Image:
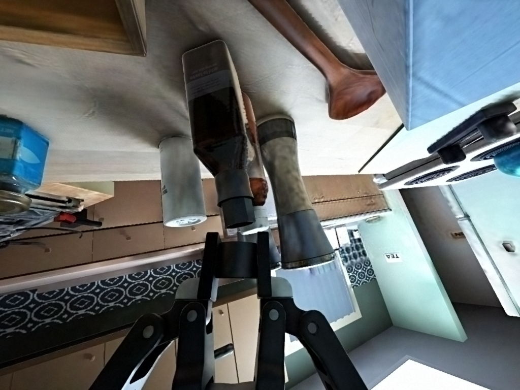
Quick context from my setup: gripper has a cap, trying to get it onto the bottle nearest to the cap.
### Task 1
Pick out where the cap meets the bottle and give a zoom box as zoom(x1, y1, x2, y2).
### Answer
zoom(200, 210, 300, 310)
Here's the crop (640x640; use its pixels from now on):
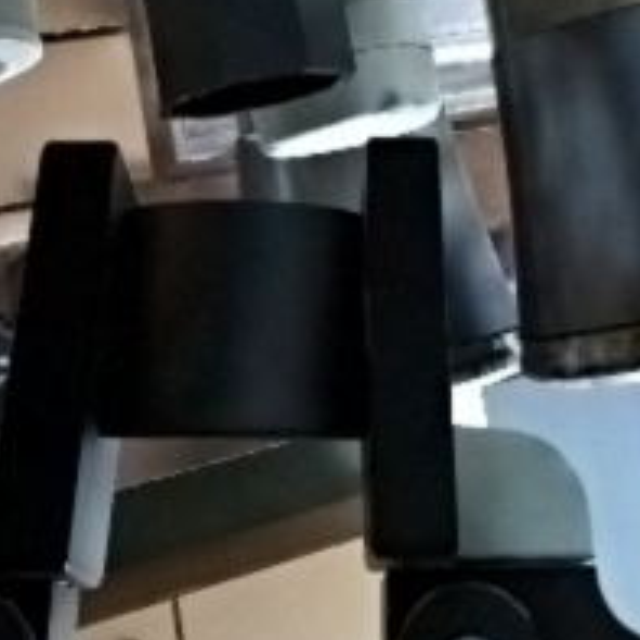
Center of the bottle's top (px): [255, 95]
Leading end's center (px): [247, 221]
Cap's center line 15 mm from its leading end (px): [239, 379]
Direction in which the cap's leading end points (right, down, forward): [0.01, -0.92, 0.40]
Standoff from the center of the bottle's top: 12.2 mm
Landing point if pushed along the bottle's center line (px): [227, 103]
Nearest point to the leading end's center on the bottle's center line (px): [276, 213]
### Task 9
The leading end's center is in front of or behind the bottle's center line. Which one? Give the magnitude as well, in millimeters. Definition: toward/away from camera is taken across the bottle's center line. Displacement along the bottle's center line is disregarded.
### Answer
1.6 mm behind
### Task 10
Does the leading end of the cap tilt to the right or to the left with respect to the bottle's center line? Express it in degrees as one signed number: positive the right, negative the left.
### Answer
13
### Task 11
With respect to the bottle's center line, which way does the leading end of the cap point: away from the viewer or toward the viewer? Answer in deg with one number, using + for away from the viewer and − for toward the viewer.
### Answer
5
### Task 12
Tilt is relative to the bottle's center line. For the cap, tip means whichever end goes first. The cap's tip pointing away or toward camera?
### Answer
away
